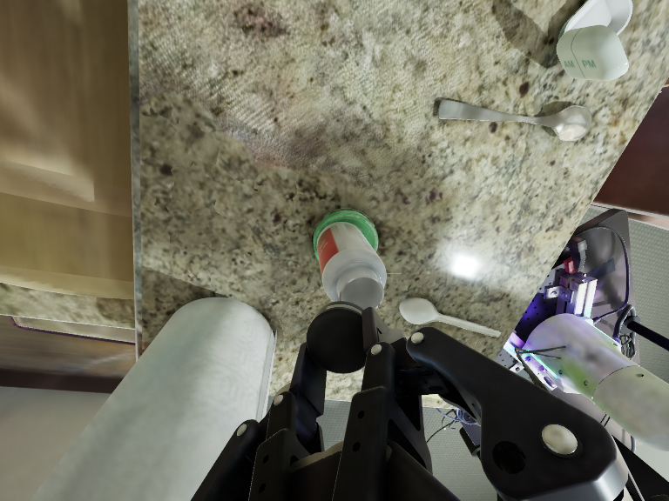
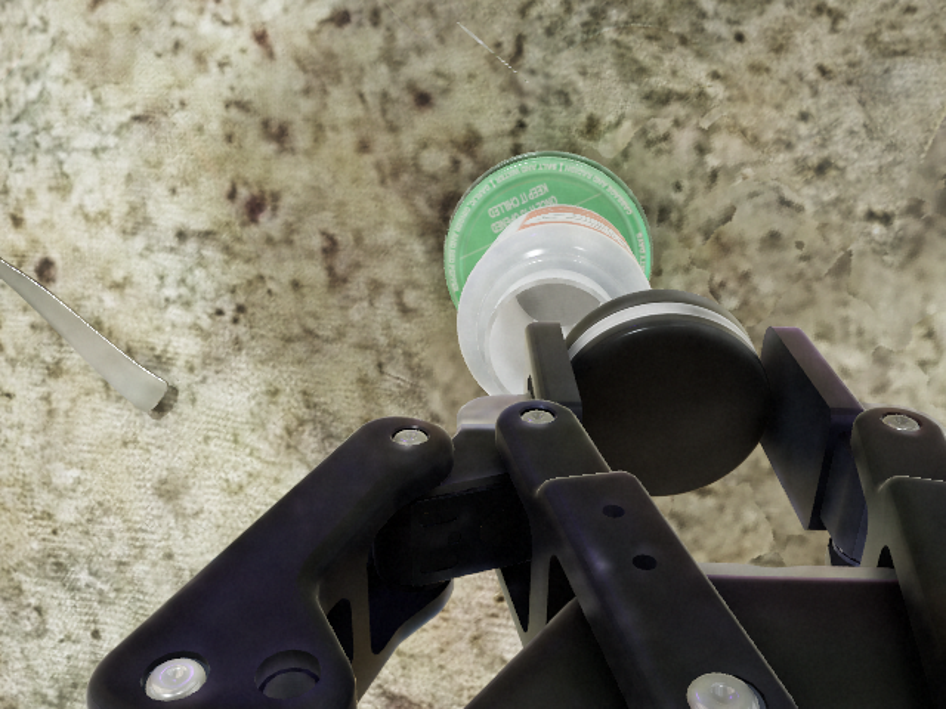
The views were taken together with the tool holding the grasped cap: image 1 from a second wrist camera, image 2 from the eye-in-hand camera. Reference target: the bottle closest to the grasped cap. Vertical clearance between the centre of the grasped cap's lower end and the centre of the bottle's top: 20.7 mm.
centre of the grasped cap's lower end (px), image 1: (342, 331)
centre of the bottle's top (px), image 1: (361, 296)
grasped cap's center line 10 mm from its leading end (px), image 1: (340, 339)
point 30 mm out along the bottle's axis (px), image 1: (373, 324)
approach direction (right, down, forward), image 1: [-0.12, -0.38, 0.92]
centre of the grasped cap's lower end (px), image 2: (652, 376)
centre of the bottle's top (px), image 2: (553, 347)
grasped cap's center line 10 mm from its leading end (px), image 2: (659, 405)
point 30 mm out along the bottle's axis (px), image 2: (551, 383)
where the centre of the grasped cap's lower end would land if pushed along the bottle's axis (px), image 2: (643, 352)
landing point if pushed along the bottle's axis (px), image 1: (337, 311)
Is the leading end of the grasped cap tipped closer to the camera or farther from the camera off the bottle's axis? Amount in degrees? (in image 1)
farther, 16°
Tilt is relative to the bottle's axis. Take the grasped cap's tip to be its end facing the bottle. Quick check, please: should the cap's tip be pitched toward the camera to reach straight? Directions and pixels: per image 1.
Yes
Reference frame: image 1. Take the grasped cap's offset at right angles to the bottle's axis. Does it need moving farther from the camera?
No.
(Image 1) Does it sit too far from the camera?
Yes.
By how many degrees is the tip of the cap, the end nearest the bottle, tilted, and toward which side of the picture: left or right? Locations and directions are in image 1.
10° to the right
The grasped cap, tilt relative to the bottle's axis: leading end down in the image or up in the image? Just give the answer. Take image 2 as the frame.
up
